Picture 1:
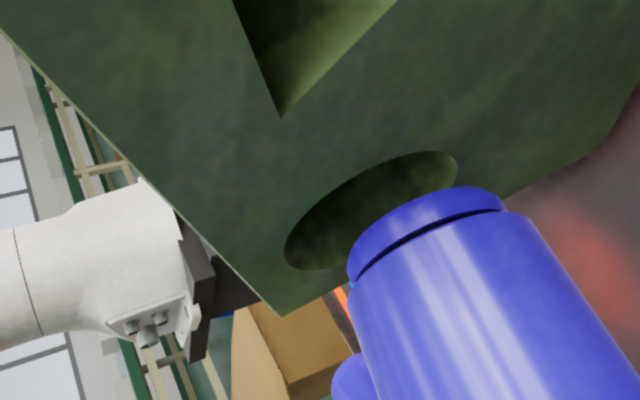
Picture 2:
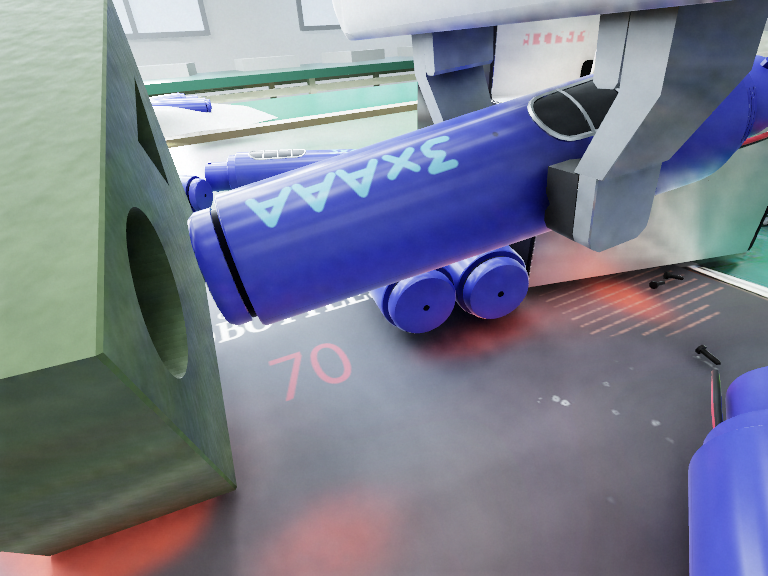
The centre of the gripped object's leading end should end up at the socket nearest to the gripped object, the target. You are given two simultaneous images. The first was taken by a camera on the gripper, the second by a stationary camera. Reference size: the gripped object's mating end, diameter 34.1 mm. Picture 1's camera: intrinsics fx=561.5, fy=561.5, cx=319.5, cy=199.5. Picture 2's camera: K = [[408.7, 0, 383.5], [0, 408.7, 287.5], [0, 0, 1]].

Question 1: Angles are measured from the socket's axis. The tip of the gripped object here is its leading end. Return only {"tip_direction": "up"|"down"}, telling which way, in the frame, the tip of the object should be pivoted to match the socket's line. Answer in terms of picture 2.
{"tip_direction": "up"}

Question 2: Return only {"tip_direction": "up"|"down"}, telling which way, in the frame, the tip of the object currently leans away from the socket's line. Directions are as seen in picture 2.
{"tip_direction": "down"}

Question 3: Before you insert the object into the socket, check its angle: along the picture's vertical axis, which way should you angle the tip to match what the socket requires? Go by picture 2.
Up

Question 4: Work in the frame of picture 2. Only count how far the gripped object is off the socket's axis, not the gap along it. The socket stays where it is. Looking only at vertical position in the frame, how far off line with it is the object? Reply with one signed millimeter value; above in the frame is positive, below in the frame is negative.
+2.2 mm

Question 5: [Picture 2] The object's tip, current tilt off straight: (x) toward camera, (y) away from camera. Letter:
y

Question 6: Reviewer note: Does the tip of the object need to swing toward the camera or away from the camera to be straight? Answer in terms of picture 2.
The tip needs to swing 2° toward the camera.

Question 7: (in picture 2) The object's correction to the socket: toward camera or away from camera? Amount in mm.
Toward camera, 7.8 mm.
